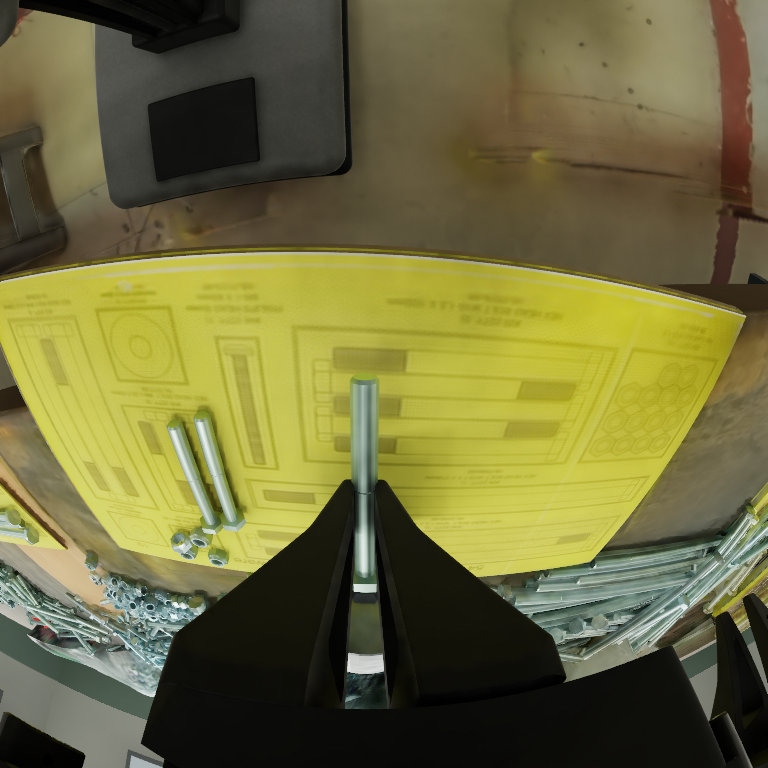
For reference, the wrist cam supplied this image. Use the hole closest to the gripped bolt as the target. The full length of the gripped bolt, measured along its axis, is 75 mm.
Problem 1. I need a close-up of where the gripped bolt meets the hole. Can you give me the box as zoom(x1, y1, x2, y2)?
zoom(290, 460, 490, 660)
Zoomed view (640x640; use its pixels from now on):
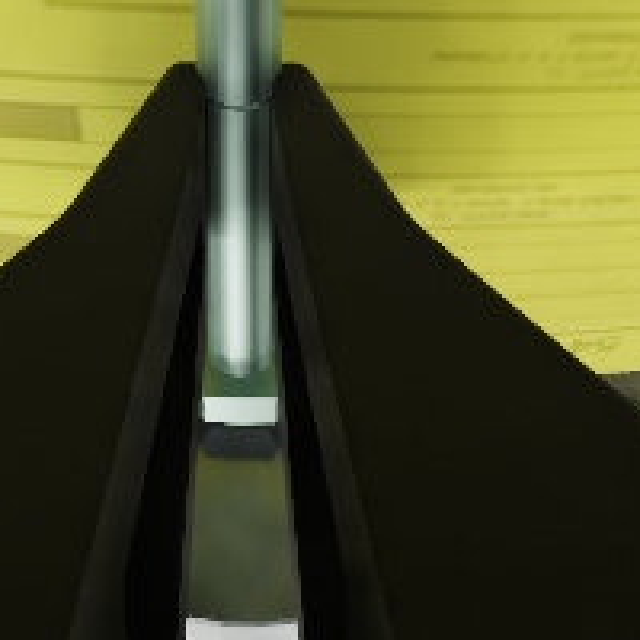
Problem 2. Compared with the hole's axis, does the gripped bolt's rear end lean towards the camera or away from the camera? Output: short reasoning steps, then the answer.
Leading end at (241, 383)
50 mm back along its center line: (238, 7)
If it were straight, that would be at (250, 119)
The difference has a component of 126.2 px away from the camera
At about 9.14 px/mm, that's 126.2 / 9.14 = 13.8 mm
Its rear end leans asin(13.8 / 50) = 16° that way, so its leading end points towards the camera
Final answer: Away
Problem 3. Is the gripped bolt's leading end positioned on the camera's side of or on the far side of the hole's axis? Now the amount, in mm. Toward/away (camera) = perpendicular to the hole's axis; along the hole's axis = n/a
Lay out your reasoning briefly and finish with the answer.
Leading end at (241, 383), hole at (240, 409)
Gap along the axis ≈ 20.0 mm
Pushed straight in, it lands at (239, 447)
Its miss has a component of 37.6 px towards the camera
Scale that way ≈ 7.02 px/mm
Offset = 37.6 / 7.02 = 5.4 mm
Final answer: 5.4 mm to the camera's side
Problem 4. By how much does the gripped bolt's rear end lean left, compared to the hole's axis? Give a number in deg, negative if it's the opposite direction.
2
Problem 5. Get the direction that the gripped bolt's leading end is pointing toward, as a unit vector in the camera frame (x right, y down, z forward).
[-0.02, 0.94, 0.33]
